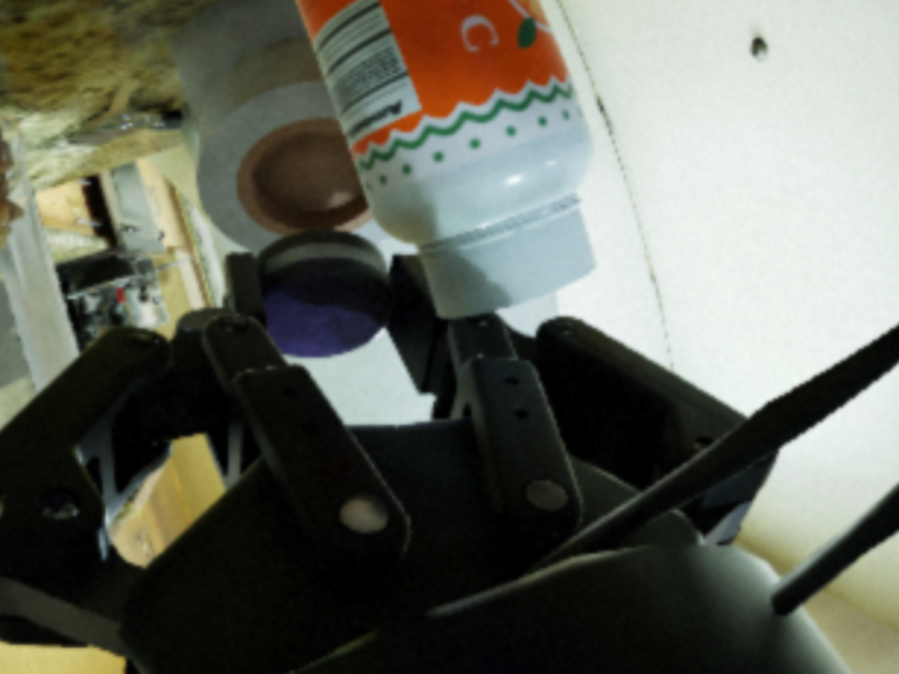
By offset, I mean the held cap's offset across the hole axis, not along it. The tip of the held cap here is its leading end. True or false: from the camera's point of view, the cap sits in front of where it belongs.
False
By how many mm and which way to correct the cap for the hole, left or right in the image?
3.5 mm right
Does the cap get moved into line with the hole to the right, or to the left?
right
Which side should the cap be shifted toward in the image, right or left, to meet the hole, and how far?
Right, 3.5 mm
